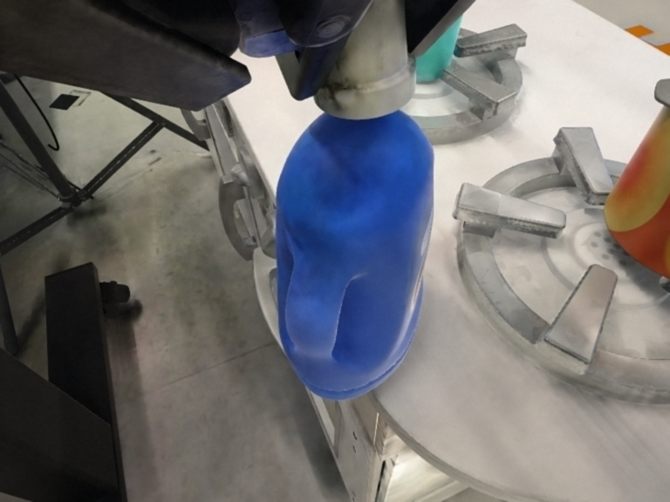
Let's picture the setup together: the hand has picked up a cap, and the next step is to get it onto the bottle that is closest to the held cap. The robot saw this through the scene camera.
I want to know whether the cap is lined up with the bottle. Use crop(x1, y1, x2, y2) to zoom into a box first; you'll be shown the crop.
crop(280, 0, 450, 170)
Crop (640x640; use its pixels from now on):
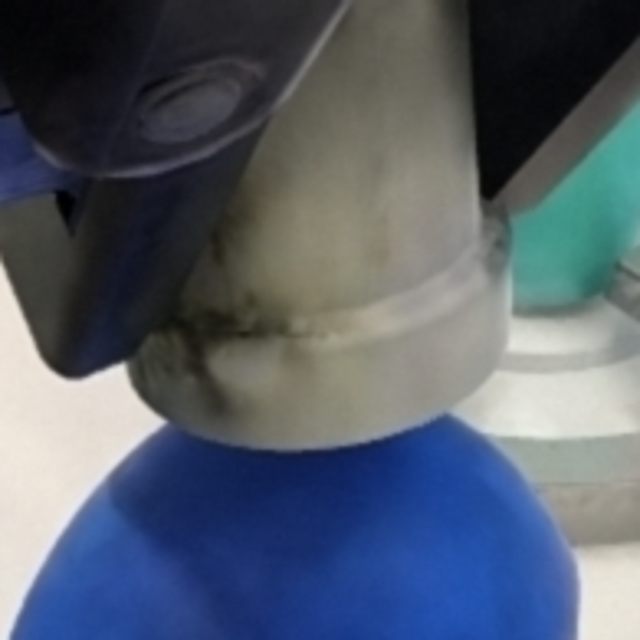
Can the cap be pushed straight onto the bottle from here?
No. Swing the cap's top 5.1° to the right and 2.4° toward the viewer, pivoting on its leading end. Shift the cap 2.1 mm to the left and 6.2 mm toward the viewer. Then push it straight on.
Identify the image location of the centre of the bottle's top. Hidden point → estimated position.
(282, 460)
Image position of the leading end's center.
(316, 343)
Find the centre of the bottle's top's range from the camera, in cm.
11.9 cm
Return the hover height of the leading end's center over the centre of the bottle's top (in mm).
4.7 mm
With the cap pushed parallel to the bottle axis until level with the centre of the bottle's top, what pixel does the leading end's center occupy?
(314, 405)
